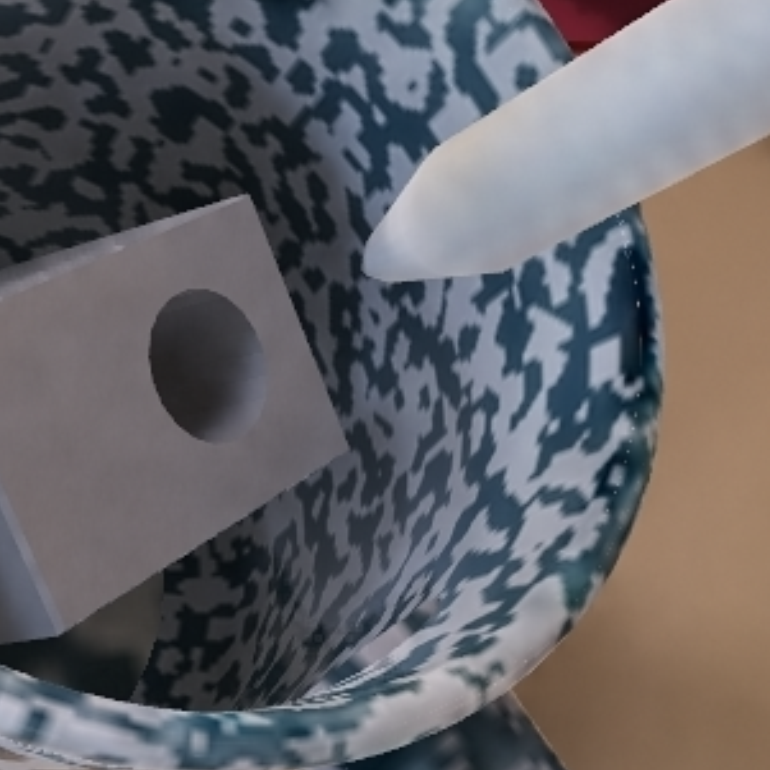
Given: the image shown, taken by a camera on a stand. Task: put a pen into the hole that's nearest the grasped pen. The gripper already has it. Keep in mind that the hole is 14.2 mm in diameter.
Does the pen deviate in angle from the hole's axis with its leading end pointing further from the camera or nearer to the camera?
Further
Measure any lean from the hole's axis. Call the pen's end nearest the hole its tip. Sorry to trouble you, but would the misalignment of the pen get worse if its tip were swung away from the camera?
Yes
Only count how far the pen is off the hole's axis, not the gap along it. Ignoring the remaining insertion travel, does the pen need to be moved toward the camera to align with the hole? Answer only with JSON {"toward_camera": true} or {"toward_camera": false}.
{"toward_camera": false}
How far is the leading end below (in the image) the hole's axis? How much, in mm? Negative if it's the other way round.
-5
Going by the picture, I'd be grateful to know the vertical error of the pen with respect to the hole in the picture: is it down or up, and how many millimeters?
Up, 5 mm
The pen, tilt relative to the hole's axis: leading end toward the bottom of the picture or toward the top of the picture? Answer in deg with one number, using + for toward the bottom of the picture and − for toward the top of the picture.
8
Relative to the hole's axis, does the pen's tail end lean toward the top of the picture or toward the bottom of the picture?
Up
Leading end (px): (368, 268)
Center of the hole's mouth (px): (210, 366)
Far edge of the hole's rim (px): (263, 351)
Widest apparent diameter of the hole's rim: 158 px
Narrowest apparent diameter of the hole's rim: 114 px
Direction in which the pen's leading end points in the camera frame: [-0.63, 0.22, 0.74]
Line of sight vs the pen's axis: 36 degrees
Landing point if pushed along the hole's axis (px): (162, 322)
